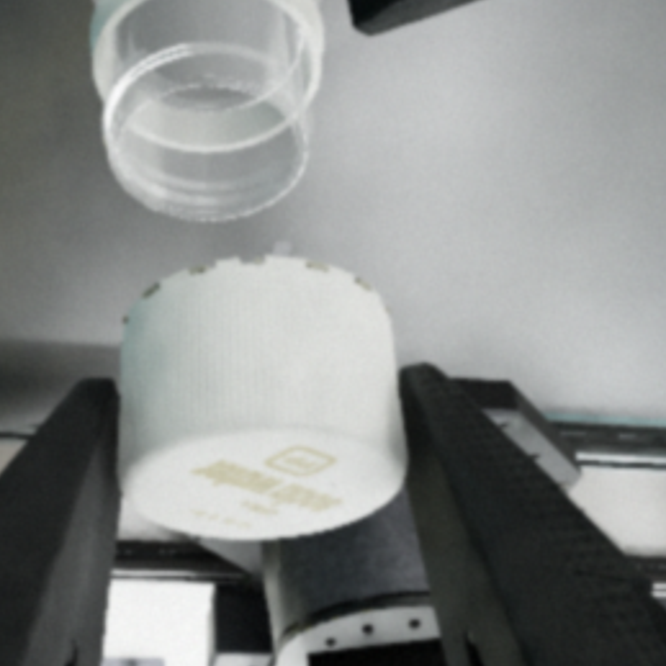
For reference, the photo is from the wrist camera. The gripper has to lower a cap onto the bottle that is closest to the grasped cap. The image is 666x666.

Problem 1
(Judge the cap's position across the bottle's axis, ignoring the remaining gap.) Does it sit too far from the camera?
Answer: Yes.
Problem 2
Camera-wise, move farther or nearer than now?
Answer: Nearer
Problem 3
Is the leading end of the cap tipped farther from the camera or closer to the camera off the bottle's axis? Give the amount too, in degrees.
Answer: 5° closer
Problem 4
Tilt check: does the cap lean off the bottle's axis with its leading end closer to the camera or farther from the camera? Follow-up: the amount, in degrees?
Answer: 5° closer
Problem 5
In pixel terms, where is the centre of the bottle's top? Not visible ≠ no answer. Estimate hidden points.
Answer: [208, 154]
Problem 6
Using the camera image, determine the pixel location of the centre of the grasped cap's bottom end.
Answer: [257, 331]
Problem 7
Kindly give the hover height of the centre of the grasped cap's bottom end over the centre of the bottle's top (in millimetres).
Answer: 19.8
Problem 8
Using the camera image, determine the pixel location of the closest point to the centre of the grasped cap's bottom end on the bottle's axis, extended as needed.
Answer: [210, 283]
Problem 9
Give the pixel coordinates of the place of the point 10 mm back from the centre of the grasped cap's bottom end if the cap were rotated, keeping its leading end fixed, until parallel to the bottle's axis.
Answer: [260, 409]
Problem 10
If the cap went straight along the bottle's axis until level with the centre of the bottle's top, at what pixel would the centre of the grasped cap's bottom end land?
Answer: [250, 203]
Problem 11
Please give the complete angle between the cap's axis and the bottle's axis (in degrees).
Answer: 5
